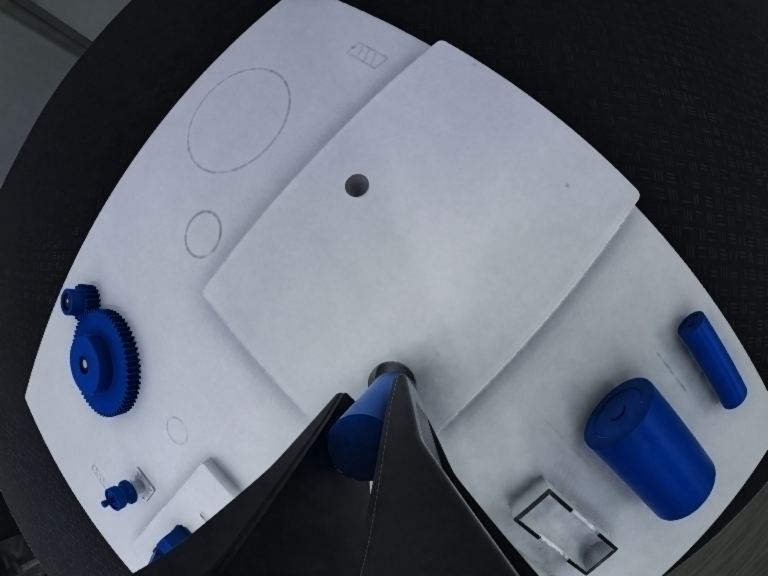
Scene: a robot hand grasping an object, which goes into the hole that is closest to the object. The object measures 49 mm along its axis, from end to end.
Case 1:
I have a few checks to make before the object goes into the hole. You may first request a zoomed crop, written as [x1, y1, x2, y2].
[320, 310, 450, 440]
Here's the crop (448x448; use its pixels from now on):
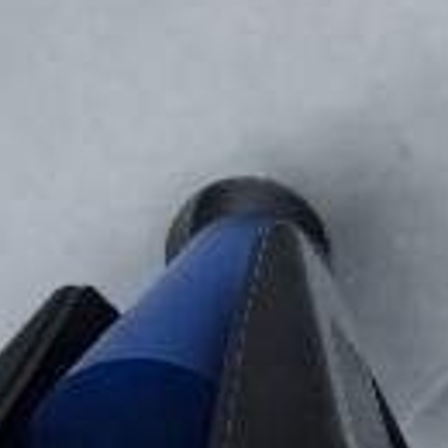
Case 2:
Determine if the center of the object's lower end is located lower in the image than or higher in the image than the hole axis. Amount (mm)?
Lower, 2.5 mm
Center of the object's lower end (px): [255, 289]
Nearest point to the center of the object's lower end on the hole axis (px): [243, 264]
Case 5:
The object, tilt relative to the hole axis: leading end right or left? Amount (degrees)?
0°
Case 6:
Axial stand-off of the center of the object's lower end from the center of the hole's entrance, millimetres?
Can't tell exactly when looking along the axis: roughly 0 to 13 mm. A look from the side would settle it.
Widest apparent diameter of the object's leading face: 161 px
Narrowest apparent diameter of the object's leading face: 152 px
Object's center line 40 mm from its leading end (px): [171, 430]
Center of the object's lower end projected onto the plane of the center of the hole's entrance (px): [258, 283]
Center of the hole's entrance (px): [246, 259]
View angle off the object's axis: 17°
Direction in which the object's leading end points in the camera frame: [0.17, 0.04, 0.98]
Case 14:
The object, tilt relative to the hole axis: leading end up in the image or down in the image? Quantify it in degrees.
Up, 1°
